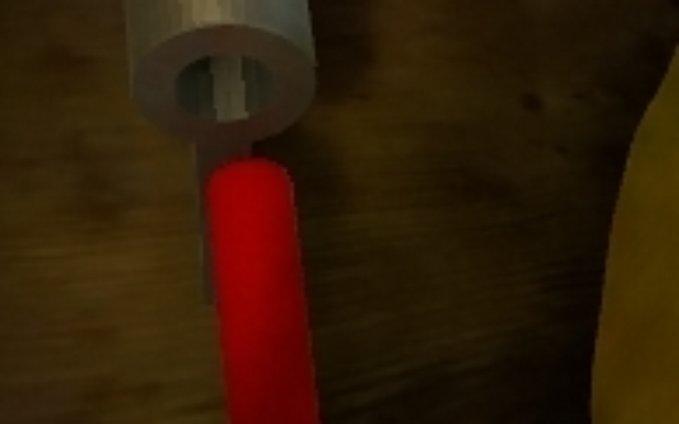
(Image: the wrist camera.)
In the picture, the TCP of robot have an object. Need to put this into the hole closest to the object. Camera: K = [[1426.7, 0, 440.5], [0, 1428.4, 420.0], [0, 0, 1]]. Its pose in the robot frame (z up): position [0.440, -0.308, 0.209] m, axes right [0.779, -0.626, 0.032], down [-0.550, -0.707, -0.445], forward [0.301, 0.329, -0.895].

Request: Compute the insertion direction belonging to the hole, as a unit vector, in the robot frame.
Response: [0.50, 0.86, 0.00]
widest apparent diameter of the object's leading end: 79 px
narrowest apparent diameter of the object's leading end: 35 px
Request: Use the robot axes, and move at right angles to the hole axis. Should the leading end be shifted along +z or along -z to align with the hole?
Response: +z
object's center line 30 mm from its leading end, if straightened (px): (267, 353)
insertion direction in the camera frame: [-0.15, -0.89, 0.44]
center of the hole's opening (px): (225, 88)
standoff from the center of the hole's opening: 4.0 mm
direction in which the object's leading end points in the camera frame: [-0.13, -0.95, 0.27]
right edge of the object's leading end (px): (286, 167)
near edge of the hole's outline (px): (221, 53)
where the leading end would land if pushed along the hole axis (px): (244, 147)
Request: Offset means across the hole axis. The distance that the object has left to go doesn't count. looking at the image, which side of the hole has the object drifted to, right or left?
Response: right
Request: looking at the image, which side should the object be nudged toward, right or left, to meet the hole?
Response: left
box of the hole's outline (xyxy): [173, 53, 276, 121]
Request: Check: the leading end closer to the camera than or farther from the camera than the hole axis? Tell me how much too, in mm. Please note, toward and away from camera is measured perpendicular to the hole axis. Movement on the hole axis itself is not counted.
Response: farther, 13.1 mm
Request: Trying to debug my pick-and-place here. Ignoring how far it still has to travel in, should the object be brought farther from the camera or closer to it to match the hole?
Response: Closer
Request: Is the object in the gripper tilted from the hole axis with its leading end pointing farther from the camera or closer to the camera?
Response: closer
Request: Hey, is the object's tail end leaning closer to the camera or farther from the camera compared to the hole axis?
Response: farther
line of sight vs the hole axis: 50.2°
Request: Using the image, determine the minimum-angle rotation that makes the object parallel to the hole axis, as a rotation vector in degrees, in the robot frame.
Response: [-9, 5, 0]
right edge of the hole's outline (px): (276, 84)
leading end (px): (247, 170)
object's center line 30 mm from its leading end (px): (268, 370)
